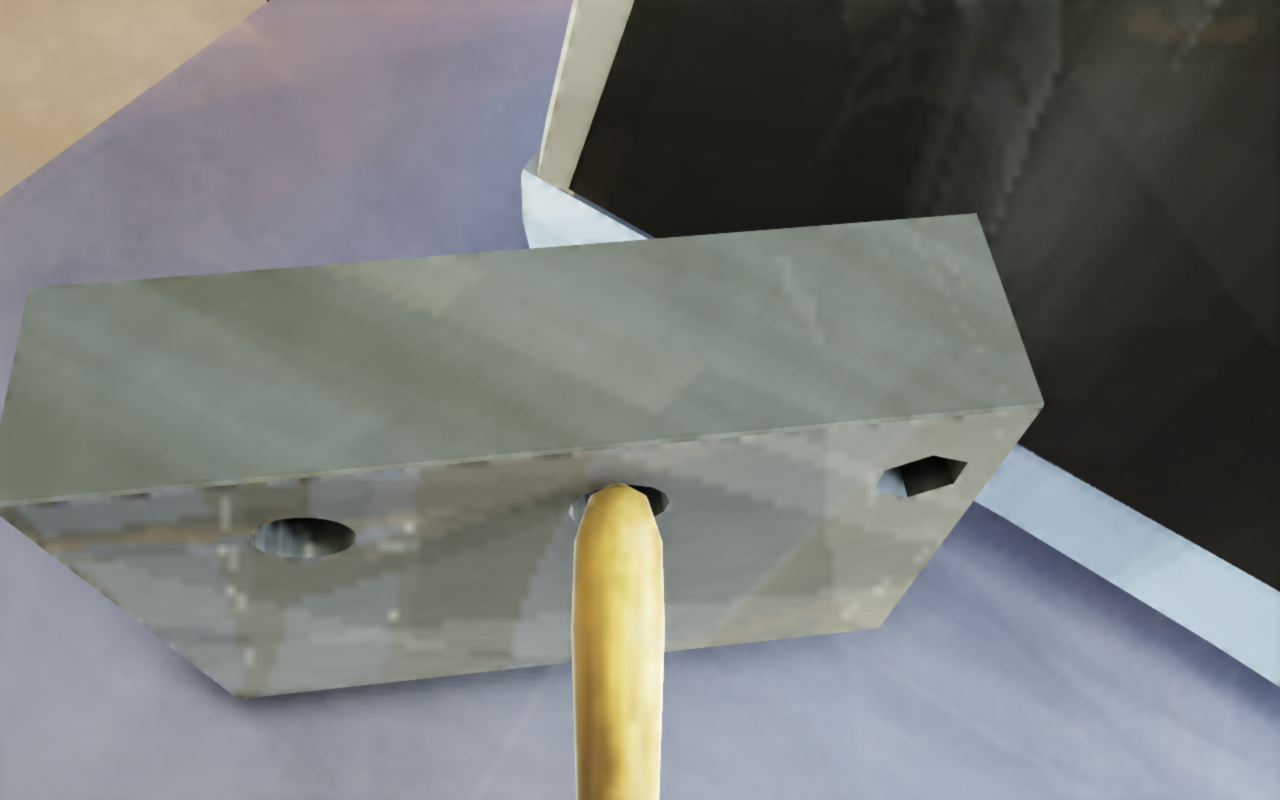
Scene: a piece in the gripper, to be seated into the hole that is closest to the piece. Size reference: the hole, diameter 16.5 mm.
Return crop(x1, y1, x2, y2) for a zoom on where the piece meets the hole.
crop(370, 290, 880, 800)
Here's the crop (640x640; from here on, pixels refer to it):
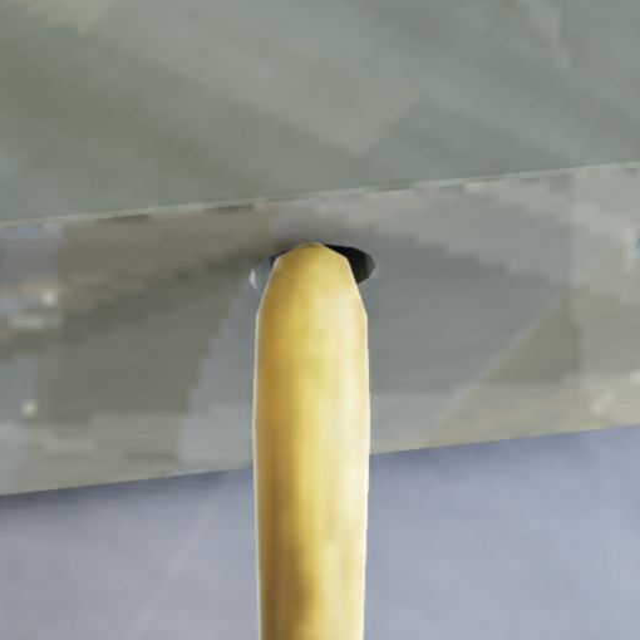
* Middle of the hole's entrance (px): [312, 272]
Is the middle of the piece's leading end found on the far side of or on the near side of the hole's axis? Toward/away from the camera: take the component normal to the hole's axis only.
Near side
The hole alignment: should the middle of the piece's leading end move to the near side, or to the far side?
Far side
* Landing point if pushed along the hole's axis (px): [310, 239]
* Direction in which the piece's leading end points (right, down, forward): [-0.01, -0.86, 0.50]
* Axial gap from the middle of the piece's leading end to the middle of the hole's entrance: 1 mm
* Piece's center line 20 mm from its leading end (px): [311, 406]
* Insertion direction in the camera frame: [-0.12, -0.86, 0.49]
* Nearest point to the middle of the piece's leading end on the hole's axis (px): [313, 280]
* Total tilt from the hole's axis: 6 degrees
